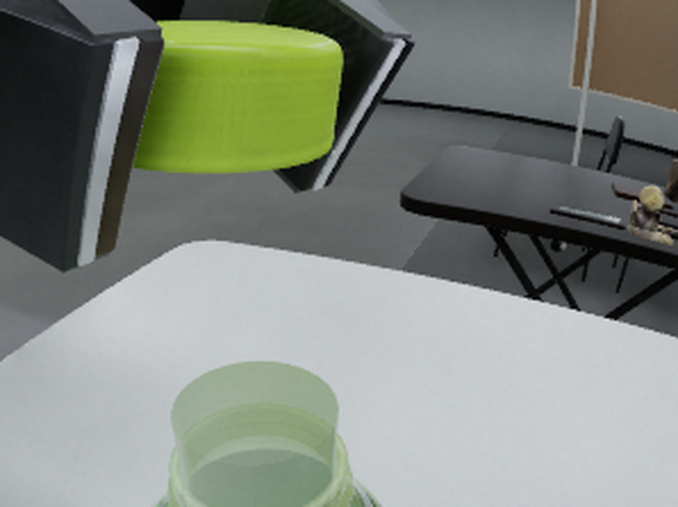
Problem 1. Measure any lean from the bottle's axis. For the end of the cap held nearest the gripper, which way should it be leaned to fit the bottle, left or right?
left
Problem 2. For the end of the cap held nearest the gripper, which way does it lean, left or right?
right
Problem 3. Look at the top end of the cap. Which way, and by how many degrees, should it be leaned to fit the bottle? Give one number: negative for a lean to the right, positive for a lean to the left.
+5°
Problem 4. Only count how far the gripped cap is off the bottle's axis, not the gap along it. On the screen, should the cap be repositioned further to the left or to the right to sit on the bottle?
It should be repositioned further to the right.
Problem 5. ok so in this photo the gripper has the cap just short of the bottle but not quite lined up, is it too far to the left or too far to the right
too far to the left
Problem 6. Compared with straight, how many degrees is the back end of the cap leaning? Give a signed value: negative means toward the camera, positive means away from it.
-7°
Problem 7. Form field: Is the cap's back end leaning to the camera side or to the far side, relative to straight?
The back end leans 7° to the camera side.
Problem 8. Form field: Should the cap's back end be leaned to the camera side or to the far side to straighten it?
The back end should be leaned 7° to the far side.
